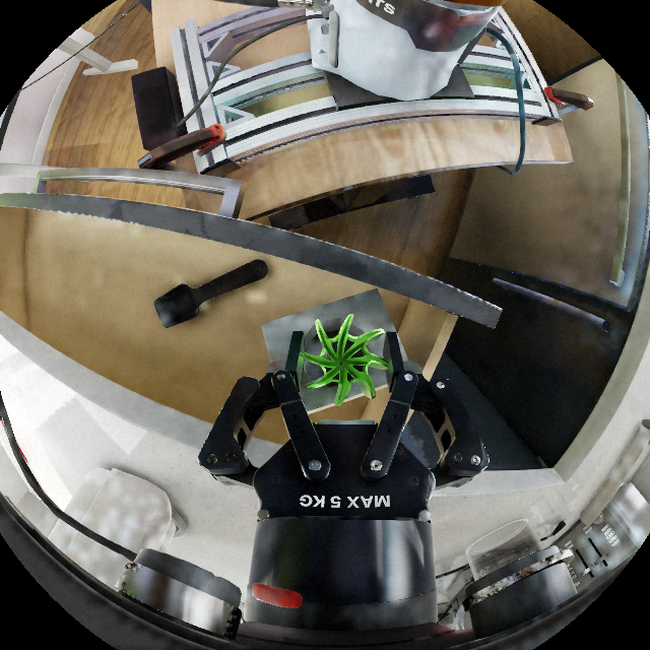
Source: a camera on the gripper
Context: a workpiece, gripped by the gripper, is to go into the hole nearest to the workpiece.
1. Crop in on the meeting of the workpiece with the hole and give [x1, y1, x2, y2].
[250, 290, 420, 460]
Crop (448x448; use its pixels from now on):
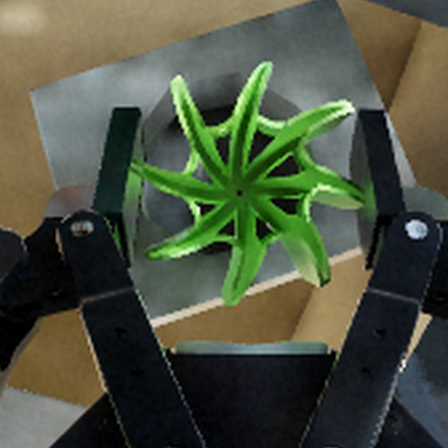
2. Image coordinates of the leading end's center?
x=240, y=193
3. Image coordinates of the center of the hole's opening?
x=223, y=160
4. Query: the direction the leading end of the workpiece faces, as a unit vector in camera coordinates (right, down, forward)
[0.01, 0.20, 0.98]
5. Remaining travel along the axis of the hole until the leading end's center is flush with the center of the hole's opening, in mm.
Unclear when looking along the axis: about 0 to 21 mm. A look from the side would settle it.
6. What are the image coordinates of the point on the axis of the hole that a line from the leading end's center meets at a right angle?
x=223, y=157
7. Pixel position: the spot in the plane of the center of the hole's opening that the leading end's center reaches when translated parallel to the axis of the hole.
x=239, y=195
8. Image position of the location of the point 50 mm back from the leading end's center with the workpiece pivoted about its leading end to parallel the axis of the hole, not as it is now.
x=248, y=148
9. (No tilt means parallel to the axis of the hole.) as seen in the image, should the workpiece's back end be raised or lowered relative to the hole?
it should be raised.
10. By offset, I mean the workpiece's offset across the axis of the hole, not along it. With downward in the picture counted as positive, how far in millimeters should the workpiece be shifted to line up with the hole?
-11.3 mm
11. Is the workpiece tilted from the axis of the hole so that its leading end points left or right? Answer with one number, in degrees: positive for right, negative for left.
-0.8
